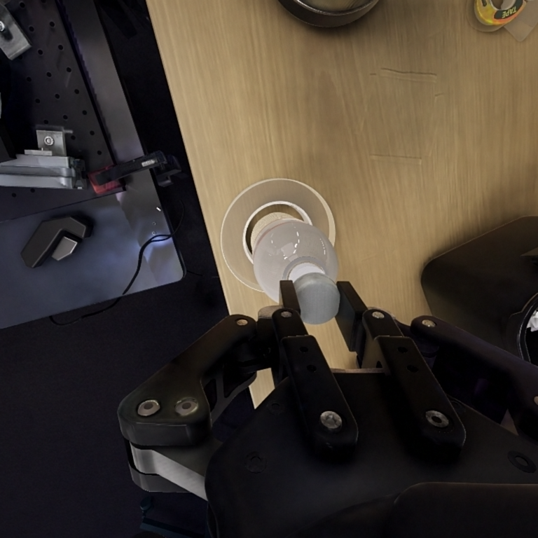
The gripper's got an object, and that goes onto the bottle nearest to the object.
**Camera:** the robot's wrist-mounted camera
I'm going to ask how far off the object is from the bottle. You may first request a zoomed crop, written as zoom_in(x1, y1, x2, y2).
zoom_in(270, 240, 370, 340)
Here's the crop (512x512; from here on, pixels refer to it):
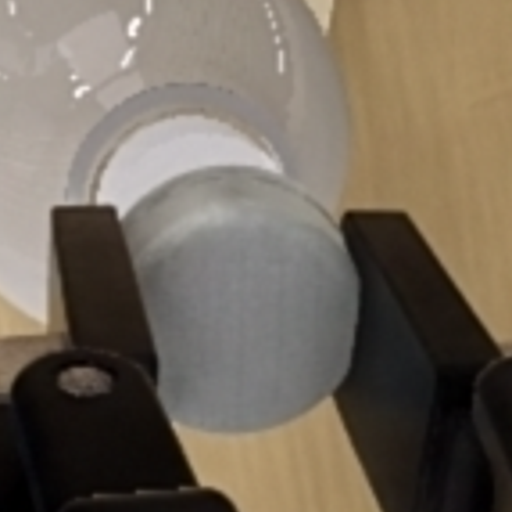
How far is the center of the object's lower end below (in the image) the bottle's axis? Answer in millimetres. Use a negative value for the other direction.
3.9
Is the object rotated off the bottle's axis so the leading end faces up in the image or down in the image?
up
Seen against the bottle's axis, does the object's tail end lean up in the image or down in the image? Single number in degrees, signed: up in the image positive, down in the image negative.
-8
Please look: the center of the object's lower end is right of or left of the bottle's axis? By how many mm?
right, 1.1 mm
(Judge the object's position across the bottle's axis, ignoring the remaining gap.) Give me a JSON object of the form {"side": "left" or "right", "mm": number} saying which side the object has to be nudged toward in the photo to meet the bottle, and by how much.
{"side": "left", "mm": 1.1}
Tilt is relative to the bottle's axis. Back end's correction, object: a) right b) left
a
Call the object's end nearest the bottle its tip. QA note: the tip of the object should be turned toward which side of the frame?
Left
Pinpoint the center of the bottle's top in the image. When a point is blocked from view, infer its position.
[201, 227]
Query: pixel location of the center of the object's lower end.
[223, 280]
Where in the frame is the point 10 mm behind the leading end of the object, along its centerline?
[237, 322]
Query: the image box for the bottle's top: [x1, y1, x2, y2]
[107, 133, 294, 317]
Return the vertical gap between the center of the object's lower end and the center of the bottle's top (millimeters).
7.5 mm
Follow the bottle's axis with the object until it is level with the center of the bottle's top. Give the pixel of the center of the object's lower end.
[209, 259]
